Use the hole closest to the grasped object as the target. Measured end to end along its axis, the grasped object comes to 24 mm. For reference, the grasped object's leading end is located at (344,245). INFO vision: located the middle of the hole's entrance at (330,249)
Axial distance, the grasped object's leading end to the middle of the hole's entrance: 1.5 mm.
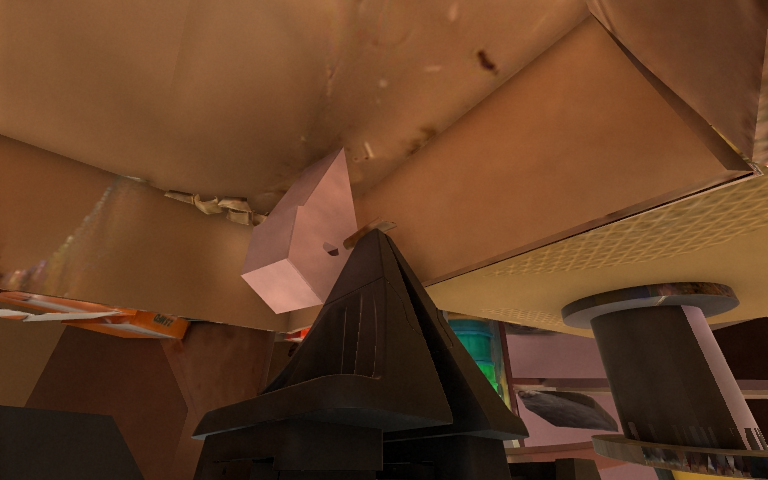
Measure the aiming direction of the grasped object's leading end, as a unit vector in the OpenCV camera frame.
[-0.87, 0.43, 0.23]

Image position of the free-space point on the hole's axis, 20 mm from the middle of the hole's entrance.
(369,236)

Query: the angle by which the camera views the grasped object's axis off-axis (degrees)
69.4

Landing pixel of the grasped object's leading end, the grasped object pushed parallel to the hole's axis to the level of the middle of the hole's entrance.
(342,246)

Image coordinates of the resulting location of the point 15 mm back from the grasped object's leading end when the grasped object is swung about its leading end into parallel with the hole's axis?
(372,236)

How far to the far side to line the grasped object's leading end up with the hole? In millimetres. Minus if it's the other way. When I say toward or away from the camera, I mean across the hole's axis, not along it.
-7

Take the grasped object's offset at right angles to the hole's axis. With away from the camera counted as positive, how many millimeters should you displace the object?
-7 mm

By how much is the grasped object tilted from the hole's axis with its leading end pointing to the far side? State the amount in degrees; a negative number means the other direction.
-19.2

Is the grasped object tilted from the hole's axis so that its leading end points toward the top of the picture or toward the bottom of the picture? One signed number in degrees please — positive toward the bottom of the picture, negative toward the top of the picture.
7.0

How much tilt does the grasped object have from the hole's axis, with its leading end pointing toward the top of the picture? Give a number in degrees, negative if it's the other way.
-7.0
